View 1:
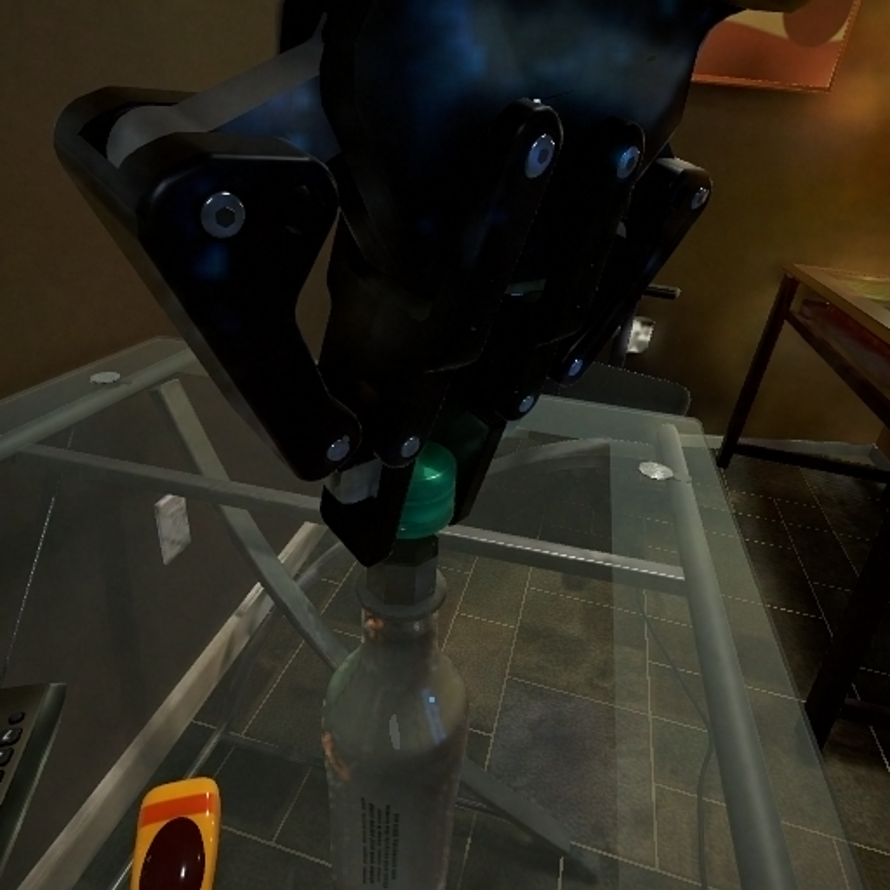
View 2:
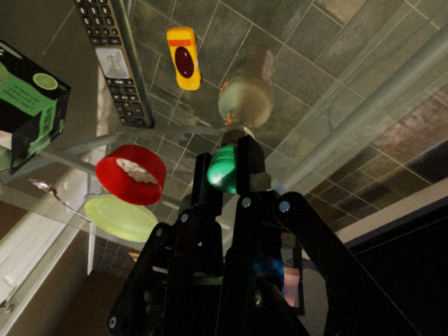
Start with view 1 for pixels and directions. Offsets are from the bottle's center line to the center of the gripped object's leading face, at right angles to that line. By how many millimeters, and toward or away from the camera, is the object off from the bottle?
1.7 mm away from the camera.

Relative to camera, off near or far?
Far
